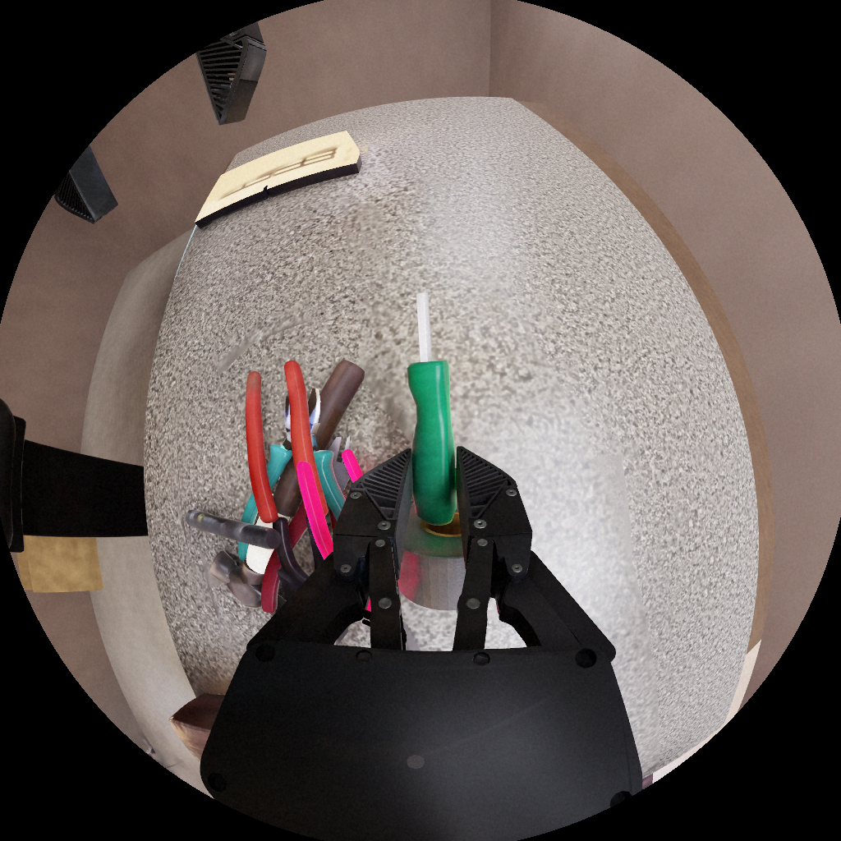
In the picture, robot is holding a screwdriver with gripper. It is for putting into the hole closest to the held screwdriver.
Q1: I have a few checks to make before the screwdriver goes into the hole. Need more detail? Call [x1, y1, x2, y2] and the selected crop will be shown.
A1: [310, 390, 540, 620]
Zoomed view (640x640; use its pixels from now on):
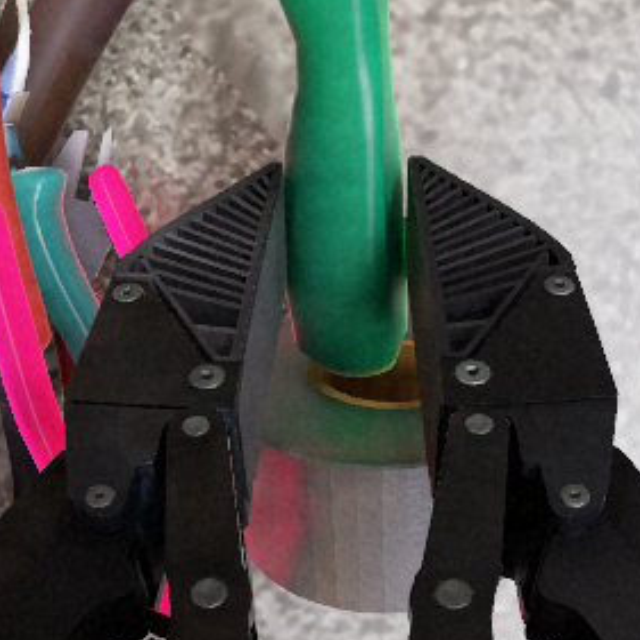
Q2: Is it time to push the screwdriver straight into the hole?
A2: No. Tilt the screwdriver's tail end 4° away from the camera, pivoting on its leading end. Shift the screwdriver 6.5 mm right. Then guide it straight in.
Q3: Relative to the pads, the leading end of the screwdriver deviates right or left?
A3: Right
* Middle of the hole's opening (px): [387, 371]
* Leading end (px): [357, 363]
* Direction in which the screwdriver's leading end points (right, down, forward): [0.07, 0.97, 0.22]
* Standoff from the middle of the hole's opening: 2.1 mm
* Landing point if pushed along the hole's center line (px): [357, 372]
